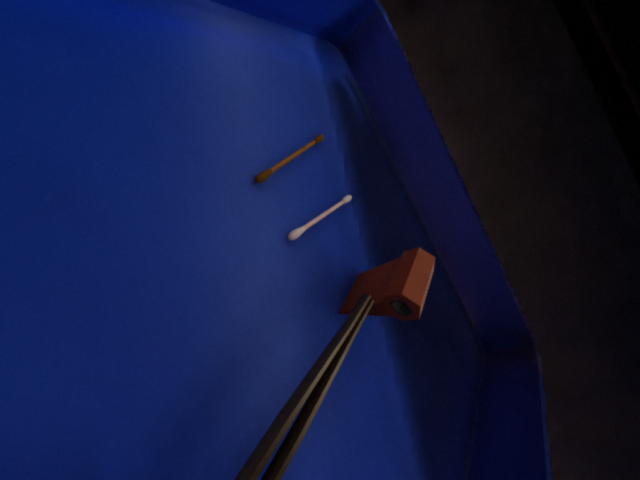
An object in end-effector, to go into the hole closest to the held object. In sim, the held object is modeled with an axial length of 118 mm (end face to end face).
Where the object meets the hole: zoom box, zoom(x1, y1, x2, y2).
zoom(320, 230, 440, 350)
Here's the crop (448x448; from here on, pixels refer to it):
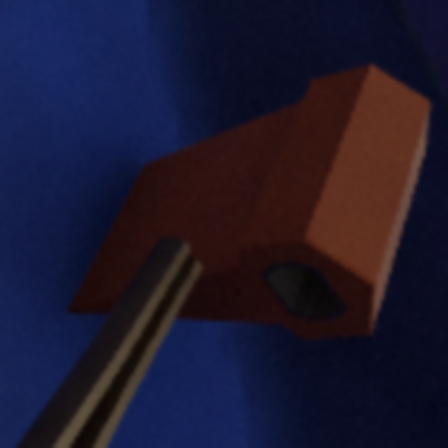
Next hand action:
Swing the object's back end 4° right, pivoting on its leading end. Move the object 0.0150 m right and 0.0038 m away from the camera. Then push it straight in.
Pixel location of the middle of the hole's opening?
(303, 291)
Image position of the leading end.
(179, 255)
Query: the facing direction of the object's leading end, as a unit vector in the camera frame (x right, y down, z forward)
[0.54, -0.55, 0.64]
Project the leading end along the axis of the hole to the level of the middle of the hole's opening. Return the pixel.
(196, 220)
